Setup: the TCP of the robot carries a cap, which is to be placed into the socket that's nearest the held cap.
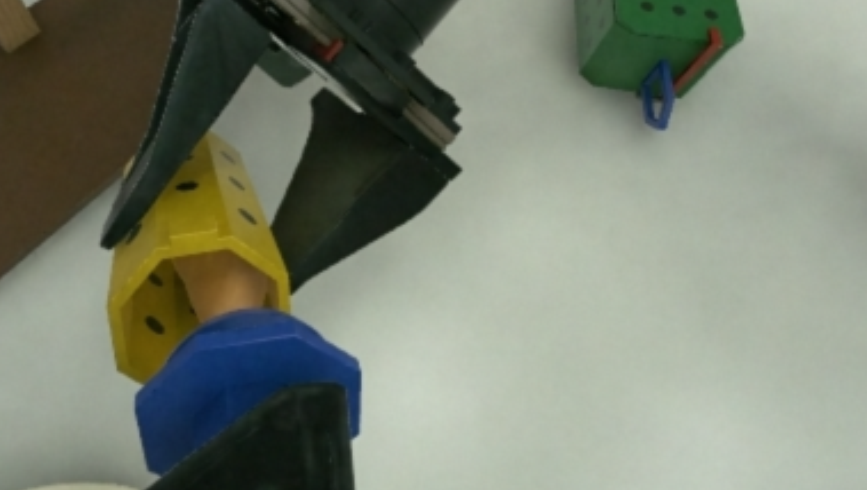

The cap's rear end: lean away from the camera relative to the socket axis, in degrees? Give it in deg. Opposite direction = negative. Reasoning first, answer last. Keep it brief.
If it were straight, the cap would be seen about 39° from end-on
It's seen about 49° from end-on
Its rear end leans 49 - 39 = 10° away from the camera, so its leading end points toward the camera
So: +10
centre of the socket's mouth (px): x=203, y=323
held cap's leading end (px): x=247, y=364
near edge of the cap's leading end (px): x=237, y=306
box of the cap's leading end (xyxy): [167, 304, 323, 418]
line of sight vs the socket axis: 34 degrees
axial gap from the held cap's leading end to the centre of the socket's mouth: 20.0 mm
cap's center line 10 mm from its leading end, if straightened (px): x=253, y=395
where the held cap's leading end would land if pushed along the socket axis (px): x=236, y=314
